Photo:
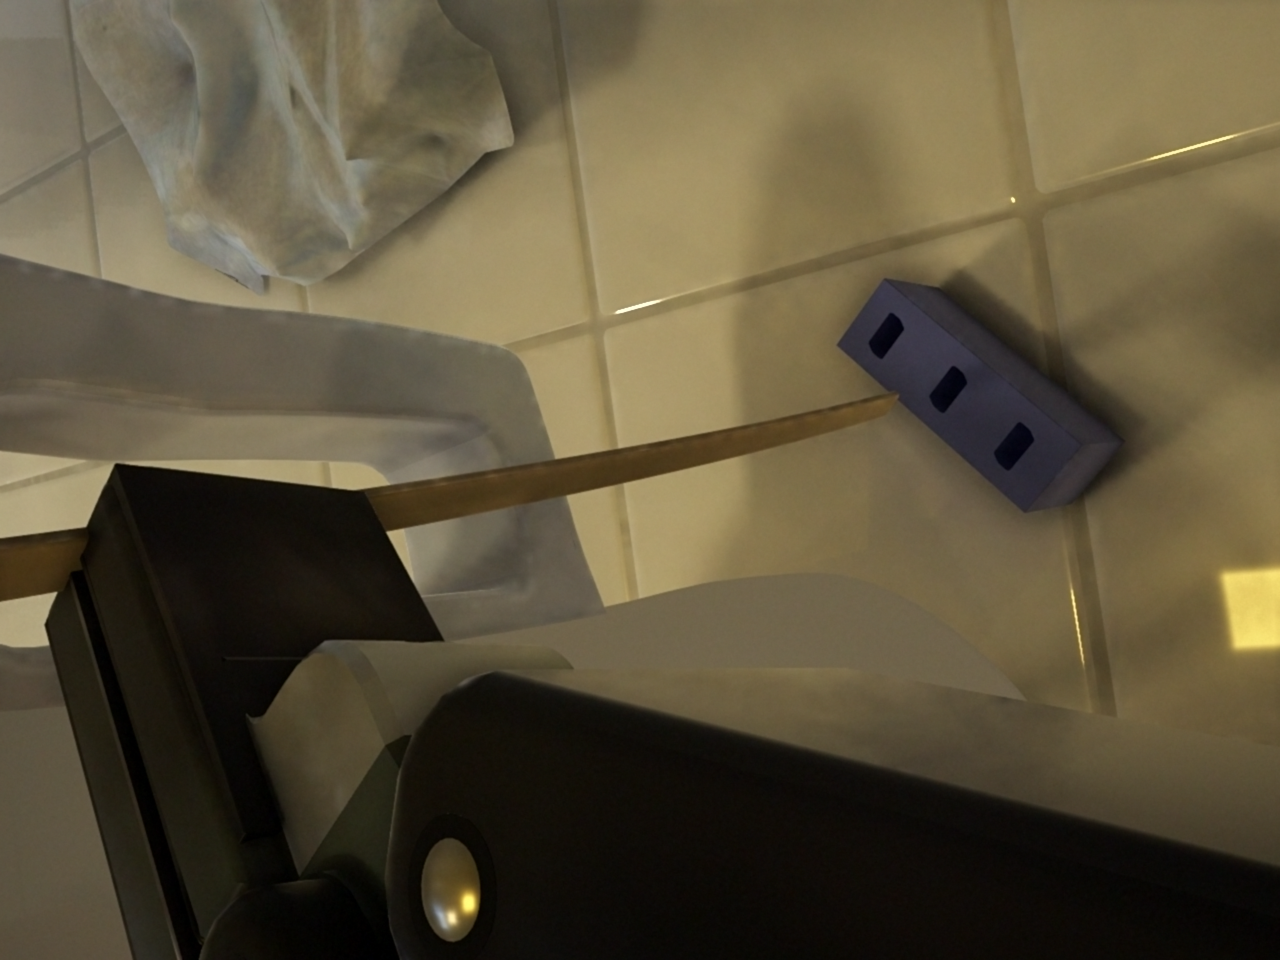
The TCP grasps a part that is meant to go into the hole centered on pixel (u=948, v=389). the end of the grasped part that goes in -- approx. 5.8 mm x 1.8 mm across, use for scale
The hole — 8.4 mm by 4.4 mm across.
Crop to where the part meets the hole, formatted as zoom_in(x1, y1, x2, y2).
zoom_in(750, 280, 980, 510)
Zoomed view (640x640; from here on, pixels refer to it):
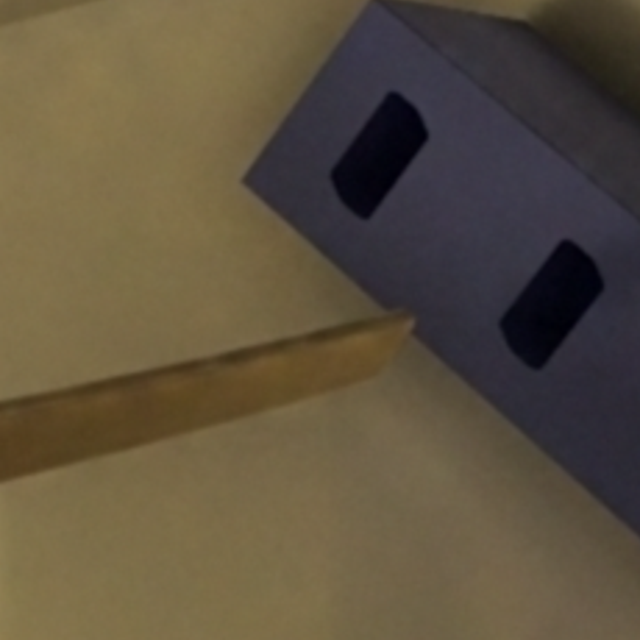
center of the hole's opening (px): (550, 304)
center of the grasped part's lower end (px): (389, 344)
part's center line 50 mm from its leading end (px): (45, 406)
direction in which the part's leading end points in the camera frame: [0.53, -0.12, 0.84]
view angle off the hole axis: 23°
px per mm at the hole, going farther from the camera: 14.2
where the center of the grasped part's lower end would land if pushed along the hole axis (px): (470, 344)
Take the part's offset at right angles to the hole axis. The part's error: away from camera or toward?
Away from the camera.
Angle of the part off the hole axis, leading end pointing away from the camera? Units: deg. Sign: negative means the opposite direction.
5
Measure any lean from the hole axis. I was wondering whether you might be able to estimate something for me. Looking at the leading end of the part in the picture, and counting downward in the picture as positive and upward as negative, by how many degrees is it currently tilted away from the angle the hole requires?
-4°
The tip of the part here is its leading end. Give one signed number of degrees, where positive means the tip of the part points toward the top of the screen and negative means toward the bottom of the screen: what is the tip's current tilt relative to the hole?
4
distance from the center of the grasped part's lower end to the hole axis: 6 mm
